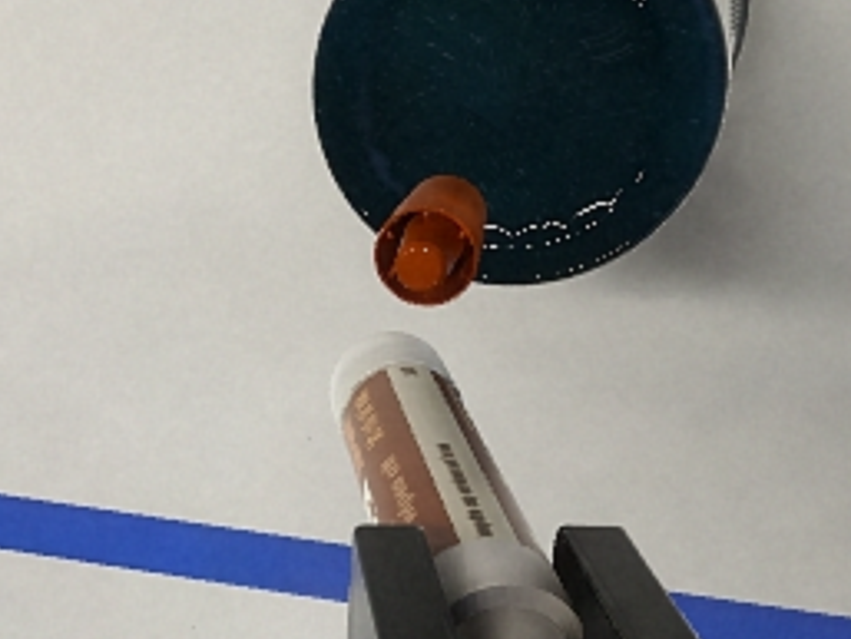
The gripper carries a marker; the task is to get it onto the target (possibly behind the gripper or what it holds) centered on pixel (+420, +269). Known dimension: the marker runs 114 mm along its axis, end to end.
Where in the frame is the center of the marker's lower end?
[388, 388]

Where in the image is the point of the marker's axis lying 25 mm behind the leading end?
[411, 441]

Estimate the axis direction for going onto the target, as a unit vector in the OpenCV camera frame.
[0.28, -0.50, 0.82]

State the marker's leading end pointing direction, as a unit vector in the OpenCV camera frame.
[-0.02, -0.39, 0.92]

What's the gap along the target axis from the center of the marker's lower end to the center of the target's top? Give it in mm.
37.3 mm

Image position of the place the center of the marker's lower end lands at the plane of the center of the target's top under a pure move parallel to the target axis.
[427, 297]

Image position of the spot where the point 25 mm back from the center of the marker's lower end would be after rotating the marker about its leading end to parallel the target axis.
[356, 462]

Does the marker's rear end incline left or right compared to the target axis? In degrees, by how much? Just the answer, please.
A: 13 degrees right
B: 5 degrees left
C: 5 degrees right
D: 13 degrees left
A

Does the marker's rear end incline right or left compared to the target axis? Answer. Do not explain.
Right

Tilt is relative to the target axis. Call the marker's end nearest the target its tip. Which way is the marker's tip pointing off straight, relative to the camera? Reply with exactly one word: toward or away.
away

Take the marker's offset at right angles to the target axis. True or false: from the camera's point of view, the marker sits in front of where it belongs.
False

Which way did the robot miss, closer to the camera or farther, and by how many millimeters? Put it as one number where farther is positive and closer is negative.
+4.2 mm

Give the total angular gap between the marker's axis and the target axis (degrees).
19
